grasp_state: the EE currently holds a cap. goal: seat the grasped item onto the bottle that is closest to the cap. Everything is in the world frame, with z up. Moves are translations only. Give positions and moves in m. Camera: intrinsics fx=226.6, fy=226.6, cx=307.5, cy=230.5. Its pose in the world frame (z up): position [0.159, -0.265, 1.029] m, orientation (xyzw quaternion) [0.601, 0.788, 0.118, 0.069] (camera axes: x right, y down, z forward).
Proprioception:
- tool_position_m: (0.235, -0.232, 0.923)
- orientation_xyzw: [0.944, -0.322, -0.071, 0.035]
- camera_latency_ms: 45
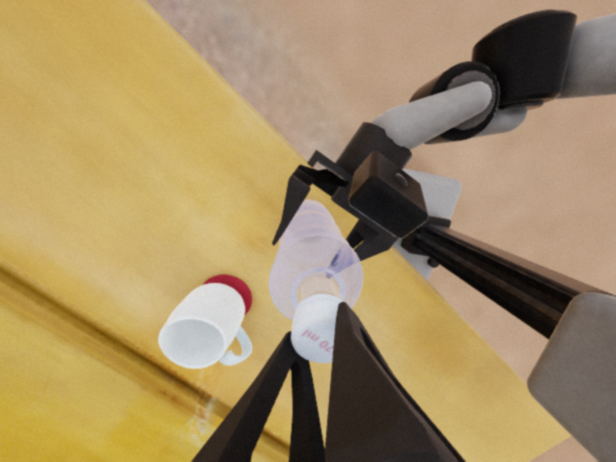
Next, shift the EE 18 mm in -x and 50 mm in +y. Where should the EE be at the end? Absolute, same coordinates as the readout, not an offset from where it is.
(0.217, -0.182, 0.923)
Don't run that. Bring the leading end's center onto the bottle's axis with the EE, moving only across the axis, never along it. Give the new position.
(0.233, -0.233, 0.923)
